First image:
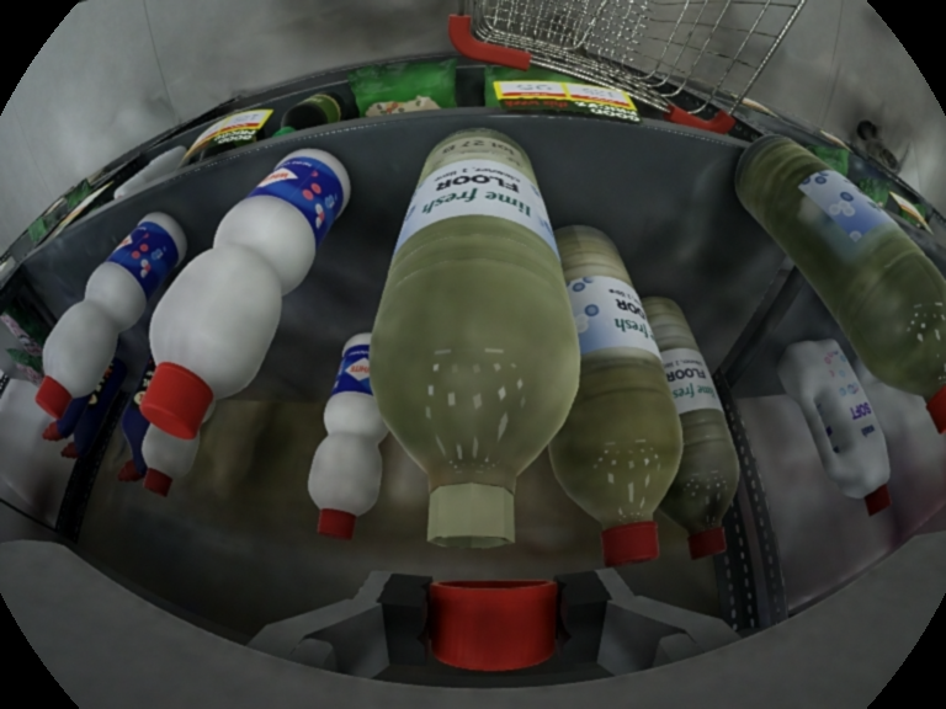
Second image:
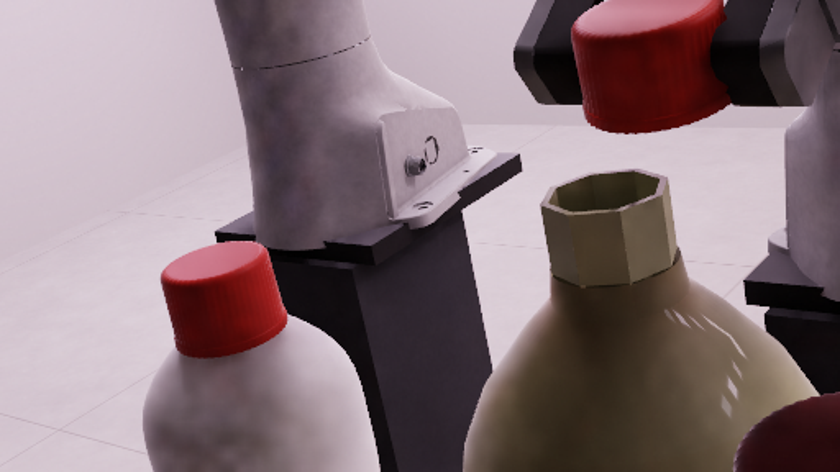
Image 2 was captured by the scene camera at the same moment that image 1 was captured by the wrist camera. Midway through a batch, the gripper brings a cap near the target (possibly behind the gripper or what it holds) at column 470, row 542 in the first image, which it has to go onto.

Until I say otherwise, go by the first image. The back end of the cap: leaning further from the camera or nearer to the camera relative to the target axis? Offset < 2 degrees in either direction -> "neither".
Further
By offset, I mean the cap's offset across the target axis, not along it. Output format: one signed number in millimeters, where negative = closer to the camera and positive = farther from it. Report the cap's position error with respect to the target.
-15.9
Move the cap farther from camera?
Yes
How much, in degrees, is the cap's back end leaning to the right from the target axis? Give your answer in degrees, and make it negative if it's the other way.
0.4
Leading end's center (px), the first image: (493, 584)
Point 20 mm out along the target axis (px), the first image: (468, 608)
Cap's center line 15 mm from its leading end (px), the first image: (493, 641)
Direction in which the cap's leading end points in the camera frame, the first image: [0.01, -0.85, 0.53]
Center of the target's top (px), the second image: (603, 190)
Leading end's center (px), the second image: (662, 100)
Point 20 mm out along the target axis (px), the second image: (588, 92)
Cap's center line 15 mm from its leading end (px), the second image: (648, 28)
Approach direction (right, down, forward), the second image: [0.19, 0.92, 0.34]
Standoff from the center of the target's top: 0.0134 m
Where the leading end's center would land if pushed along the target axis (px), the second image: (670, 164)
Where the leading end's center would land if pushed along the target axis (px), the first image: (493, 532)
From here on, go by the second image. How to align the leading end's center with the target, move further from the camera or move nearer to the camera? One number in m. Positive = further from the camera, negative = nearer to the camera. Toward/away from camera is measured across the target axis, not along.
-0.0101
